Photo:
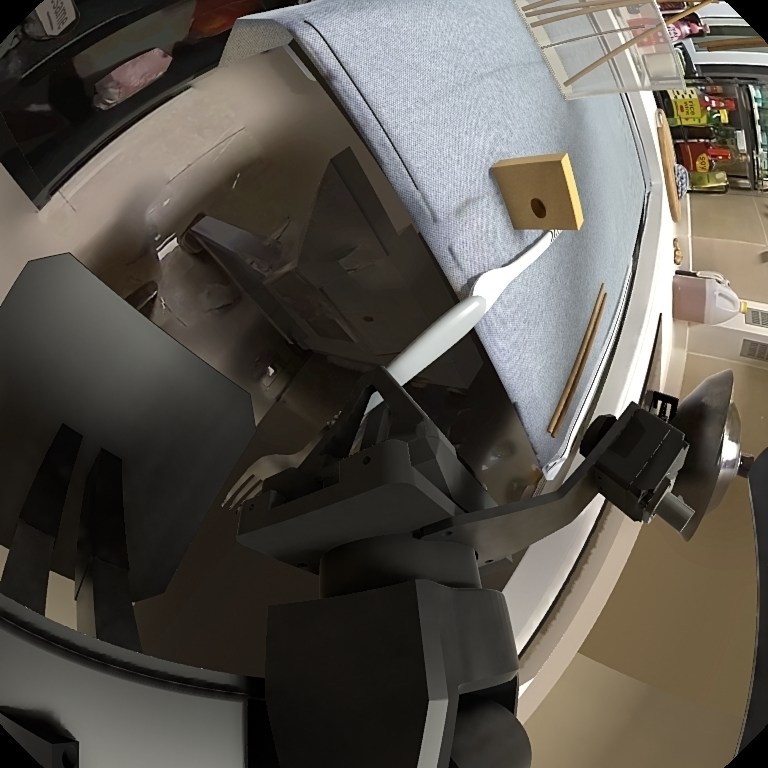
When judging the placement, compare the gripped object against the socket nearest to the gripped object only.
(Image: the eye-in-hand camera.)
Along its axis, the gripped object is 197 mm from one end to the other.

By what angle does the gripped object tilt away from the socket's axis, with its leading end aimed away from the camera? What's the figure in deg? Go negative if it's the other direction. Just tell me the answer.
-20

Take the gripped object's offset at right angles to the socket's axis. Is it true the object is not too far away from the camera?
No

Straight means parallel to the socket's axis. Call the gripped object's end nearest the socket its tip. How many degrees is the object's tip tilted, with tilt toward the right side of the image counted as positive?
14°

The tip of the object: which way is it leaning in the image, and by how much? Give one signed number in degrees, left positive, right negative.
-14°

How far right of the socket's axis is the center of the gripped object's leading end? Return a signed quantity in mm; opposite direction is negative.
4.4

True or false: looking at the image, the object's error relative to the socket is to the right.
True
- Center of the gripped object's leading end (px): (485, 298)
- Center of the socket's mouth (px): (538, 208)
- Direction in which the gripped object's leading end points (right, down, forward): [0.76, -0.65, -0.06]
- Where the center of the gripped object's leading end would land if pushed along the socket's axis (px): (542, 214)
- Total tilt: 25°
